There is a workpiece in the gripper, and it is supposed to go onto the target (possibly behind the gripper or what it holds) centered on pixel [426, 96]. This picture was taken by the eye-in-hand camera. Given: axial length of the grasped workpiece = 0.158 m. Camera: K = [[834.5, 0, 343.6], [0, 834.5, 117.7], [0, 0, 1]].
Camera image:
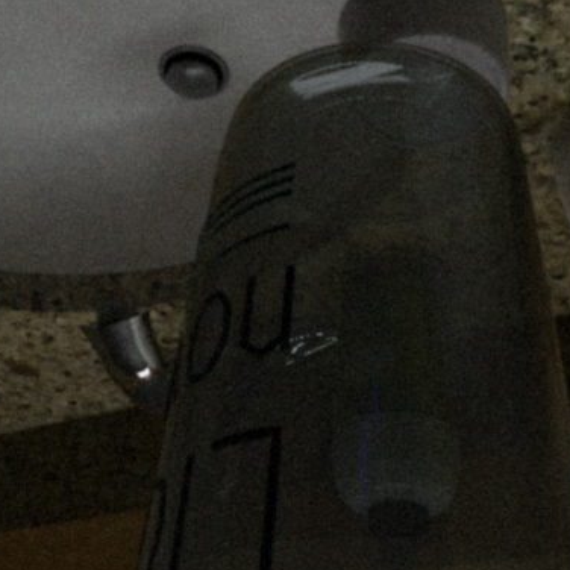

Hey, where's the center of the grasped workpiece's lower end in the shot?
(371, 144)
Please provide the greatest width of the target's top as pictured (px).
167 px
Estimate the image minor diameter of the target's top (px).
118 px
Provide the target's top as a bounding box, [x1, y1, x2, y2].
[344, 33, 510, 151]
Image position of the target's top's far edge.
(426, 152)
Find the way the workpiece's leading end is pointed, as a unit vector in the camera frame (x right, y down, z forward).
[0.03, -0.71, 0.70]
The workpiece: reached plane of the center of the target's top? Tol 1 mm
no
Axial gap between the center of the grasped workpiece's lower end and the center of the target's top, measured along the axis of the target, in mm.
10.8 mm
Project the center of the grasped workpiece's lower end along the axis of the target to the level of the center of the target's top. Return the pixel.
(371, 105)
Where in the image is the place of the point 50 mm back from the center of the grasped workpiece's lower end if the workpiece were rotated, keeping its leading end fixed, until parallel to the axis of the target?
(370, 389)
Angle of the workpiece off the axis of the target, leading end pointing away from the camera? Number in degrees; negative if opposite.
0
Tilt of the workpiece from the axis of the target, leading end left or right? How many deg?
0°
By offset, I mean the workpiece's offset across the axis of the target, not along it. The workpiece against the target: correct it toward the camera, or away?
toward the camera
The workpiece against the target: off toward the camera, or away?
away
